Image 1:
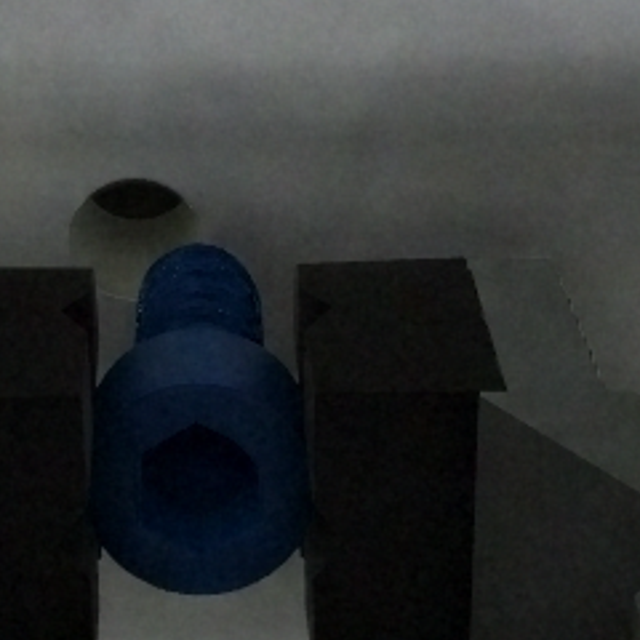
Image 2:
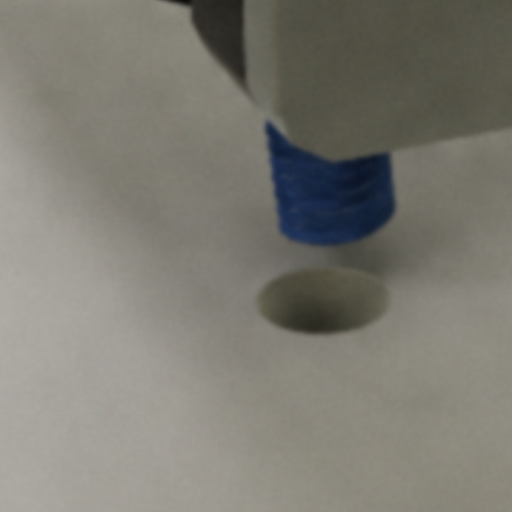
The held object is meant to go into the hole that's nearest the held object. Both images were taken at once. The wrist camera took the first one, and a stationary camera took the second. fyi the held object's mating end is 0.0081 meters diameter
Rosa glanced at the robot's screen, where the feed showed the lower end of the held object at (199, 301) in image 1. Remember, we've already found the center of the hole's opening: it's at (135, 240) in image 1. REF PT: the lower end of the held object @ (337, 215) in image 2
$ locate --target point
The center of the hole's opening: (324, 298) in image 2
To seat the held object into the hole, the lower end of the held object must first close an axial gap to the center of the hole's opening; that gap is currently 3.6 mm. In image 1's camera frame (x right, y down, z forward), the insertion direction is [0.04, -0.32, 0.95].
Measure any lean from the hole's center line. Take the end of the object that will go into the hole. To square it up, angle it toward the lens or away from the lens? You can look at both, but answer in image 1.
Toward the lens

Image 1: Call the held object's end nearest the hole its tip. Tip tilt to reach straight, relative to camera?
5° toward the camera.
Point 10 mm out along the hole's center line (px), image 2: (318, 165)
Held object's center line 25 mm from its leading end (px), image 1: (199, 469)
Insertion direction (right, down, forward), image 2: [0.09, 0.88, 0.46]
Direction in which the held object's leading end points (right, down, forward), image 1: [0.06, -0.23, 0.97]

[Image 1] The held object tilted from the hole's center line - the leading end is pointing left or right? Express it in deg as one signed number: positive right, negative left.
1
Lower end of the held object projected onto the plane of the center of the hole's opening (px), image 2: (339, 261)
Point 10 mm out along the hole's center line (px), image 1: (132, 306)
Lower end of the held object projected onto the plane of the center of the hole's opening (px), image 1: (198, 278)

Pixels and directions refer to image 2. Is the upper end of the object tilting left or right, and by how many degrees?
Left, 4 degrees
